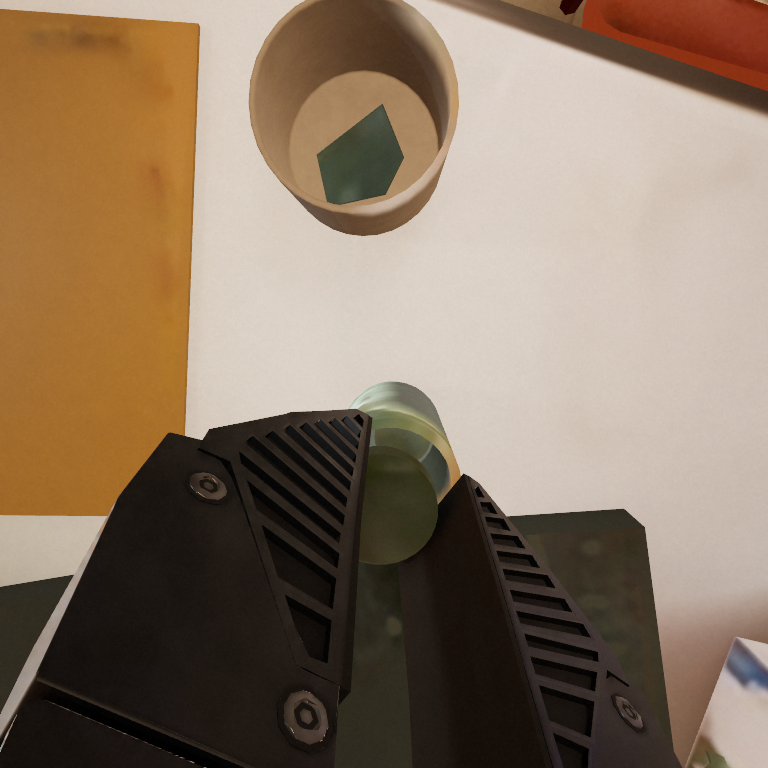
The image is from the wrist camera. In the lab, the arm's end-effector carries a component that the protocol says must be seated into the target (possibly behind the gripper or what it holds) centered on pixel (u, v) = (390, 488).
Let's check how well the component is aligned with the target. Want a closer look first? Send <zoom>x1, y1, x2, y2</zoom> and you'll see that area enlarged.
<zoom>280, 380, 560, 660</zoom>
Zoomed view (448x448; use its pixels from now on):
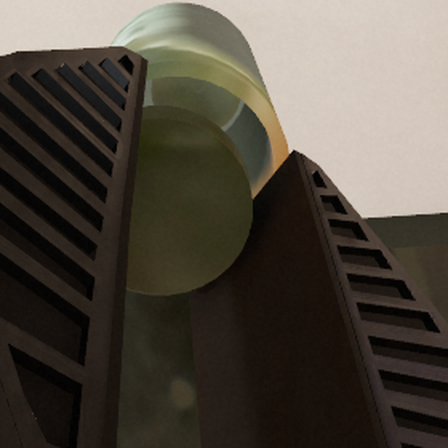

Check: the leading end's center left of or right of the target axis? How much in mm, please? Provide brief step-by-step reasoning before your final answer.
Leading end at [160, 190], target at [176, 173]
Gap along the axis ≈ 16.0 mm
Pushed straight in, it lands at [163, 153]
Its miss has a component of 14.3 px left
Scale that way ≈ 6.04 px/mm
Offset = 14.3 / 6.04 = 2.4 mm
Answer: left, 2.4 mm

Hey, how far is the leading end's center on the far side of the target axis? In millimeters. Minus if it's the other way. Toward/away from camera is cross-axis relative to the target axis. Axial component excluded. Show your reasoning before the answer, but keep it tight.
Leading end at [160, 190], target at [176, 173]
Gap along the axis ≈ 16.0 mm
Pushed straight in, it lands at [163, 153]
Its miss has a component of 18.9 px towards the camera
Scale that way ≈ 5.79 px/mm
Offset = 18.9 / 5.79 = 3.3 mm
Answer: -3.3
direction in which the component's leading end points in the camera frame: [0.03, -0.18, 0.98]
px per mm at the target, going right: 6.0
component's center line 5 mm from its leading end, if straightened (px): [159, 203]
